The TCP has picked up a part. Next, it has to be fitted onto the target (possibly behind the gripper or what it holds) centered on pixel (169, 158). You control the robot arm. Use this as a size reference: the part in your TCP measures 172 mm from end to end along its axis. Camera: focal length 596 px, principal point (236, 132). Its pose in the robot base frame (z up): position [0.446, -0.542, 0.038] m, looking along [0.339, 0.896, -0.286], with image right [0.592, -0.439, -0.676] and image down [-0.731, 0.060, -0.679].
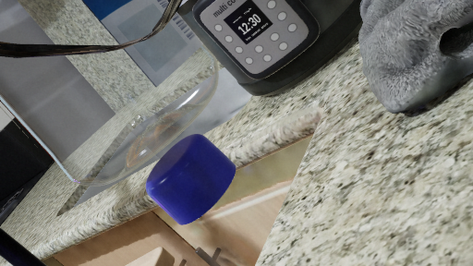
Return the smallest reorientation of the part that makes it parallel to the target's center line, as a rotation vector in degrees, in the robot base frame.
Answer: [4, -7, 0]
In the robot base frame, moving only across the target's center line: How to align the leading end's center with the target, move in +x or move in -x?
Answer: -x
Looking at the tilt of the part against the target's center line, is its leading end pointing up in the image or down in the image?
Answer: Down
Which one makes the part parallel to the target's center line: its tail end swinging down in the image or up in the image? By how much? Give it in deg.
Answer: Down, 6 deg
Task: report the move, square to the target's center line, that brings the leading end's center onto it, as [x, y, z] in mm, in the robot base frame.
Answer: [-5.9, -5.9, 0.0]
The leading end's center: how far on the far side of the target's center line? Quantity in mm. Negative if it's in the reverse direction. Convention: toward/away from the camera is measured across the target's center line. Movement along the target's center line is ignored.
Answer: 7
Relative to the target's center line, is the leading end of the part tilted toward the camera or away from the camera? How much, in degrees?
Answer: Toward, 6 deg
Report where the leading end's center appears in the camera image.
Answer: (164, 138)
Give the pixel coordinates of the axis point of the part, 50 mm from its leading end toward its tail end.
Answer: (75, 36)
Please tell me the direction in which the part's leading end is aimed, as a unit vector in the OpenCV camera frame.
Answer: [0.63, 0.76, 0.18]
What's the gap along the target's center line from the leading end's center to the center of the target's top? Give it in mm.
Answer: 5 mm
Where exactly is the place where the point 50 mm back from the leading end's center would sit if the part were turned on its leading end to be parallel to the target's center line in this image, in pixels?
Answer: (65, 44)
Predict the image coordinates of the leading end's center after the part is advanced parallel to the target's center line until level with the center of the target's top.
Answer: (173, 147)
